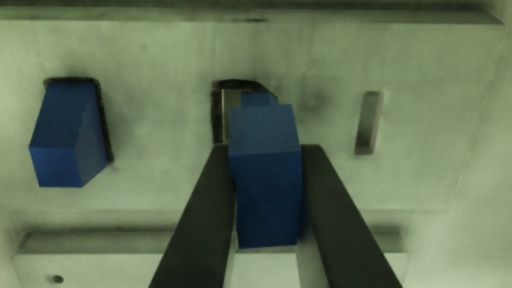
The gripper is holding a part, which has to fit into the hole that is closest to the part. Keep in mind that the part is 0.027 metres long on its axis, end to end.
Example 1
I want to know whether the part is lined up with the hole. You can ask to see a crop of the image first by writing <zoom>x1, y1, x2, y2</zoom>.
<zoom>180, 20, 400, 240</zoom>
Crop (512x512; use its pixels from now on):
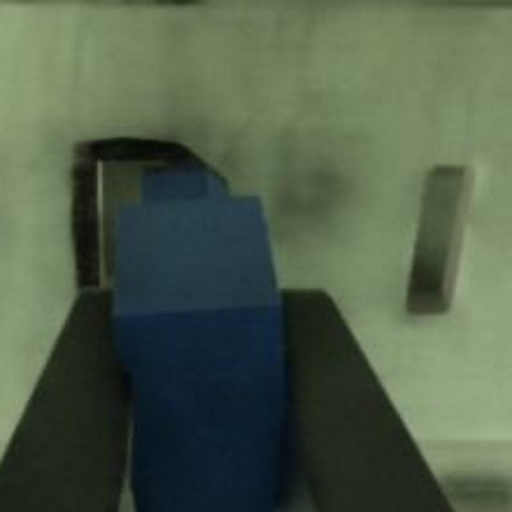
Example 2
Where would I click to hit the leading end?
(189, 241)
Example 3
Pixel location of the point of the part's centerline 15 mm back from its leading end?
(196, 334)
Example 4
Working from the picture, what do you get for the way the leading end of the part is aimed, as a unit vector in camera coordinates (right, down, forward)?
[-0.03, -0.55, 0.84]
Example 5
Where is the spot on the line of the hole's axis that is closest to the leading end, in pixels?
(149, 265)
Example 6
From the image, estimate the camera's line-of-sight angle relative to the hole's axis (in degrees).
31
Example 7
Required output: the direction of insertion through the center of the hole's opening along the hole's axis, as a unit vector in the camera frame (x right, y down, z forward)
[-0.02, -0.55, 0.84]
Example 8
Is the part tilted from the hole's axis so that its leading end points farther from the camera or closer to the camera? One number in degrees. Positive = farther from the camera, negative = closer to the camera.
0
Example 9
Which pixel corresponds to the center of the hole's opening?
(148, 245)
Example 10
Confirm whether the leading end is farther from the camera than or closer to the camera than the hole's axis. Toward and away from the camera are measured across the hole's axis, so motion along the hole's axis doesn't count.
closer
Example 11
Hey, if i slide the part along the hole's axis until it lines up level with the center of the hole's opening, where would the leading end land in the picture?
(188, 222)
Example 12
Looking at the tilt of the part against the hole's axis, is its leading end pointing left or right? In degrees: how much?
1 degree left
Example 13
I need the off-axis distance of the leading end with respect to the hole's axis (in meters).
0.005
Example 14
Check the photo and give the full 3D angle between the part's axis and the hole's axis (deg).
1
